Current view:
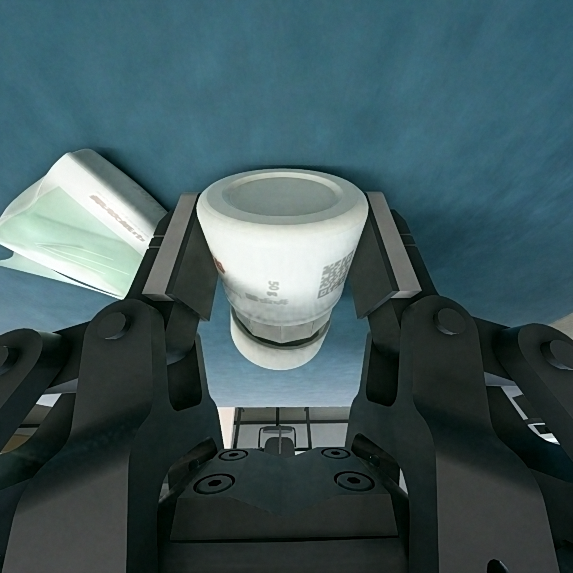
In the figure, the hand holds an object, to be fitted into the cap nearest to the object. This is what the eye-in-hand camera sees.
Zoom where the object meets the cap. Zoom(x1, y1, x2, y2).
zoom(90, 140, 400, 450)
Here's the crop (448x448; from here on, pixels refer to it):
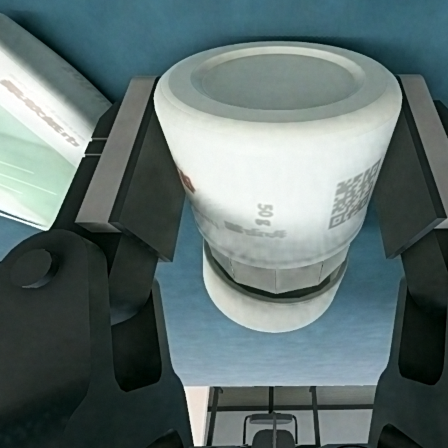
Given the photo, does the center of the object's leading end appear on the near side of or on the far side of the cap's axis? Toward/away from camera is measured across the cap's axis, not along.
Near side
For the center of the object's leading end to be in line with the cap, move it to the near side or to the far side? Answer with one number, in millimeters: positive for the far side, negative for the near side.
2
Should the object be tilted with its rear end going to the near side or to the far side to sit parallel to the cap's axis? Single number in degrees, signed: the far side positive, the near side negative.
5
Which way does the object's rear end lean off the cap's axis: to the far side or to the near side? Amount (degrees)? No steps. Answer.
5 degrees to the near side
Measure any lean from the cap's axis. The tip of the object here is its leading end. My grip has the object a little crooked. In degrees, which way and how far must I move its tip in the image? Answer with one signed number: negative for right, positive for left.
8°
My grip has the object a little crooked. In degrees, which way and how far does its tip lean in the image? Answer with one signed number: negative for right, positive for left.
-8°
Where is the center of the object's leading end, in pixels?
(280, 228)
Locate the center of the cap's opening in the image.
(278, 237)
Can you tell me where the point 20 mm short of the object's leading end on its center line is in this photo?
(279, 182)
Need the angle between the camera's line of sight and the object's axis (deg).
40
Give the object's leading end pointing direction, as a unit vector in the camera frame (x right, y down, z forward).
[0.00, 0.68, 0.73]
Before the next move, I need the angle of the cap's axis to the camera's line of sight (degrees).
42
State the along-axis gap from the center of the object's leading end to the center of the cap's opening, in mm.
7
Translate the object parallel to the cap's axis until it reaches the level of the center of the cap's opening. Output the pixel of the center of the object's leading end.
(277, 241)
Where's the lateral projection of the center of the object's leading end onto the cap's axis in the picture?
(281, 224)
